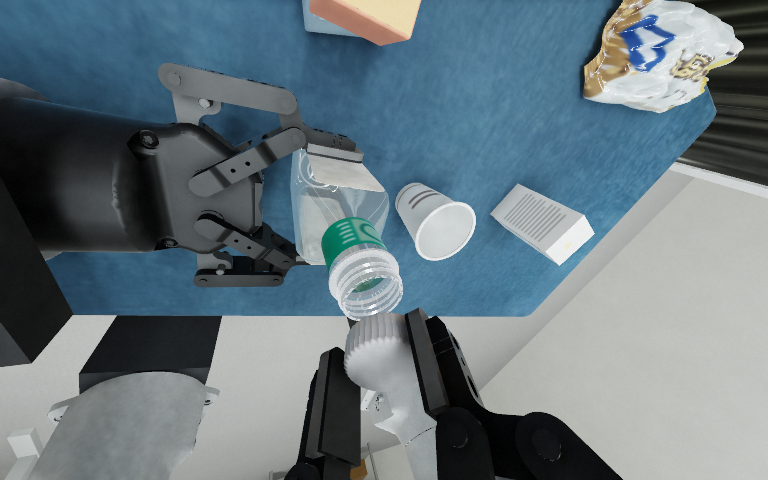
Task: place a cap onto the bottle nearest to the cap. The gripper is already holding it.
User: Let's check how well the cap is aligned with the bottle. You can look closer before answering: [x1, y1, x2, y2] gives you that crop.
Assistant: [300, 260, 440, 400]
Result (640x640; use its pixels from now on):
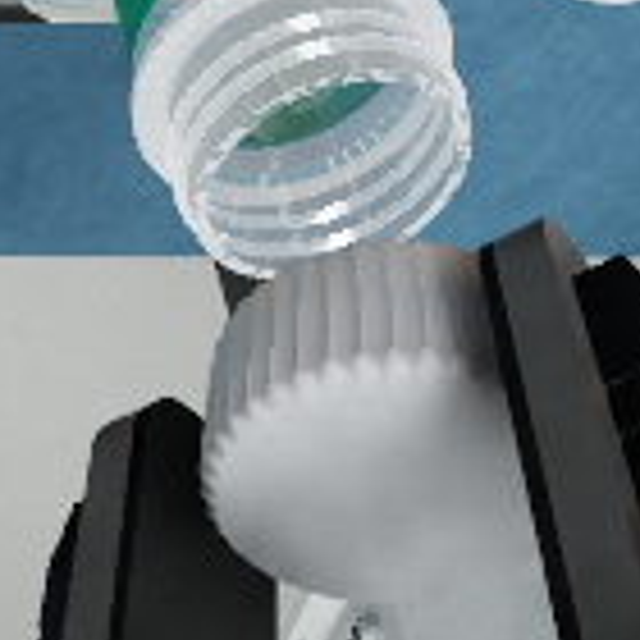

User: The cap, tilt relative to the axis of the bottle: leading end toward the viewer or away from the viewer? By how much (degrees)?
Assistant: 11 degrees away

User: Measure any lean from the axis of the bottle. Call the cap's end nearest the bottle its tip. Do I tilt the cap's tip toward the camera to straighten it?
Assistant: Yes.

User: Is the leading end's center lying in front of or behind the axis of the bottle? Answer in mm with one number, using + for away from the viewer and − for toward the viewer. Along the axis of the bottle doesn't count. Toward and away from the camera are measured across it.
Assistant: 15

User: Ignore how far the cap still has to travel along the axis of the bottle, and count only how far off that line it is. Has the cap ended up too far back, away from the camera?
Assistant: Yes

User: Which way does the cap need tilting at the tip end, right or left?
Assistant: Left

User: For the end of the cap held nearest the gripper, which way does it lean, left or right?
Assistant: left
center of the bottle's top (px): (338, 181)
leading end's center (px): (391, 368)
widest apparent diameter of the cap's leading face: 360 px
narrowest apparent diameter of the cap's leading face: 243 px
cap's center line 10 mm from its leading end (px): (396, 457)
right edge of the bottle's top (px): (471, 122)
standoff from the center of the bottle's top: 13 mm
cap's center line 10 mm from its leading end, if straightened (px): (427, 459)
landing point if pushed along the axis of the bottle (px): (351, 266)
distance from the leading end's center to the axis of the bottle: 15 mm
